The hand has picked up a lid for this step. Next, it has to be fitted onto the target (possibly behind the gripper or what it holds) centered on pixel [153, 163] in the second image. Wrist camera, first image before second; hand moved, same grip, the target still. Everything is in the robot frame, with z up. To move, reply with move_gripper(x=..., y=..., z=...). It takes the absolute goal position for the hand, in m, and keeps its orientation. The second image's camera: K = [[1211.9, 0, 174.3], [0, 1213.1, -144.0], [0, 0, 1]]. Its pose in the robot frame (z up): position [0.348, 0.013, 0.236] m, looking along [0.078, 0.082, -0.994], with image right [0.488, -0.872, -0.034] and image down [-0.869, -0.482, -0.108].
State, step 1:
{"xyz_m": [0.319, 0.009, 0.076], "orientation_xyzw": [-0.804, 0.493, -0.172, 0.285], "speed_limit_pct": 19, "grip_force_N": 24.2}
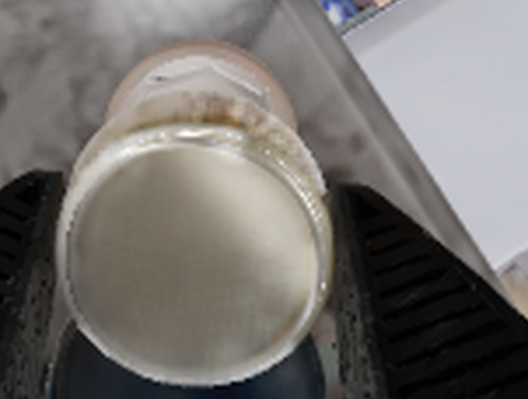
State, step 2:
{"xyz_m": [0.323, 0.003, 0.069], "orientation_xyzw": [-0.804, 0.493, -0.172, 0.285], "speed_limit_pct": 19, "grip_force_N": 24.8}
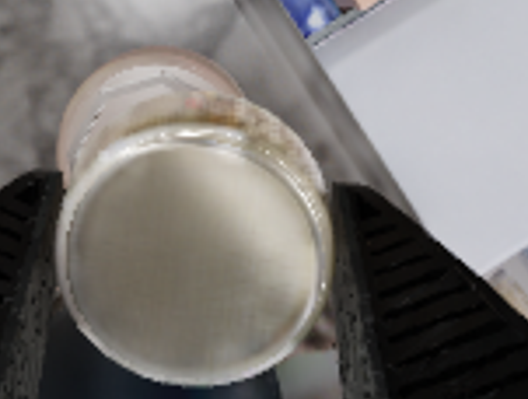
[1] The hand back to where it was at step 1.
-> move_gripper(x=0.319, y=0.009, z=0.076)
